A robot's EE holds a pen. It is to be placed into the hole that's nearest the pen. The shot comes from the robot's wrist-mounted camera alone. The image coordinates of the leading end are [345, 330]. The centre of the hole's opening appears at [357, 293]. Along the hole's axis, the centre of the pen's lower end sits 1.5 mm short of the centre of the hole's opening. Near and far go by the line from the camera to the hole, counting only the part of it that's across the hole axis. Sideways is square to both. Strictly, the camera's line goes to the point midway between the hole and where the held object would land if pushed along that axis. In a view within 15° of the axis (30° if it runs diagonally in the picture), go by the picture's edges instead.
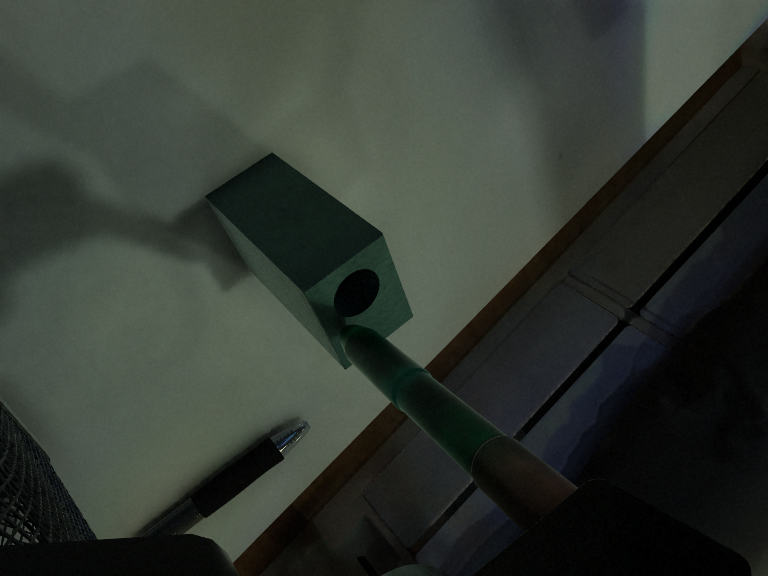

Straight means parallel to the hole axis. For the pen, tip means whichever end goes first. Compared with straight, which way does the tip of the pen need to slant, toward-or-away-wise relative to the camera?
Toward the camera
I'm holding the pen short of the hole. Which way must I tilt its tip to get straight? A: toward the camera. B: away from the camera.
A
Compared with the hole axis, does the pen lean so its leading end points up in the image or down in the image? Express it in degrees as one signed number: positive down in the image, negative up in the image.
2
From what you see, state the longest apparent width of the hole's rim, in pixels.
55 px
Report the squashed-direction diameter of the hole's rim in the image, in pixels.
37 px
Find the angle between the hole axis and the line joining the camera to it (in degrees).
47°
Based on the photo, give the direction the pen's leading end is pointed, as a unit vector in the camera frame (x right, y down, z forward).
[-0.40, -0.24, 0.89]
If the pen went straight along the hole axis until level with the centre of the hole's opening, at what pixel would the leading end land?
[342, 327]
